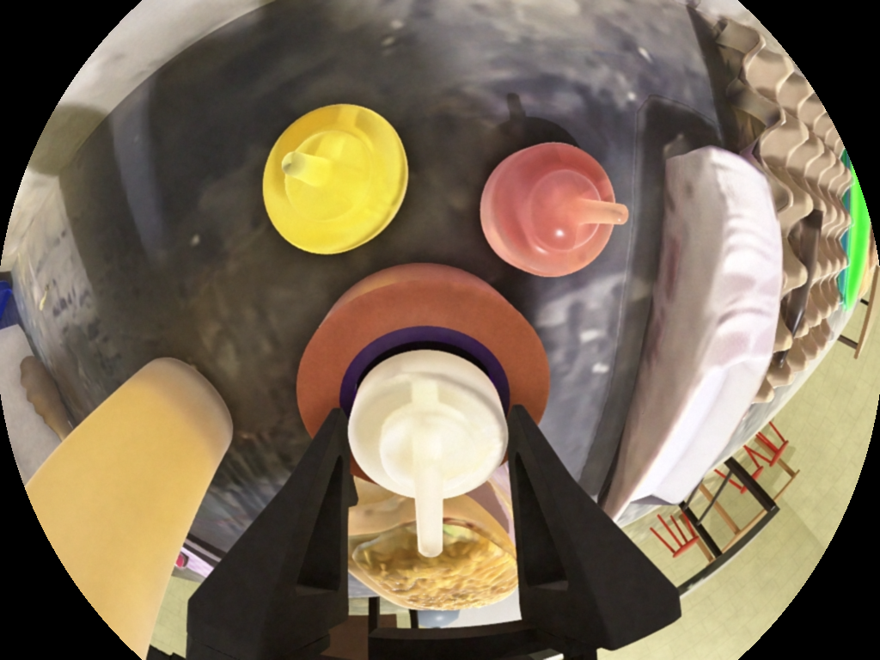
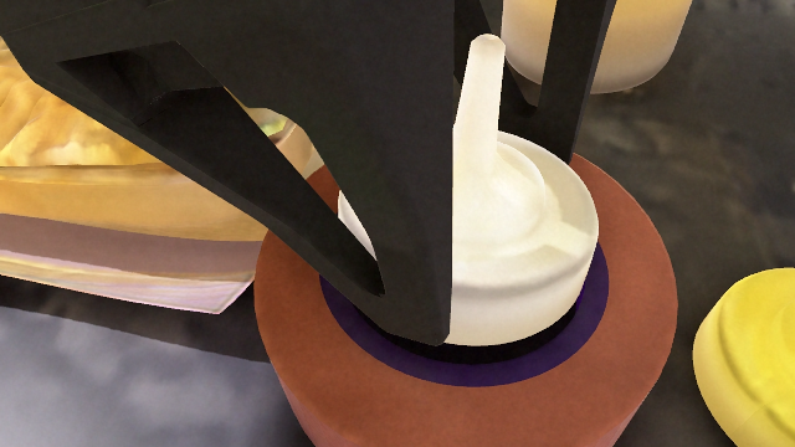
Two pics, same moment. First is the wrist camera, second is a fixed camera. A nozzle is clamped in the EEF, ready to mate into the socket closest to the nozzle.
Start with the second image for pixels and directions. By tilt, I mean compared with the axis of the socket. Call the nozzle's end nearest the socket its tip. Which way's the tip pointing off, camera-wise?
Toward the camera.

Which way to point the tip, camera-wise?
Away from the camera.

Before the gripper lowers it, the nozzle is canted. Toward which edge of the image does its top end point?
Right
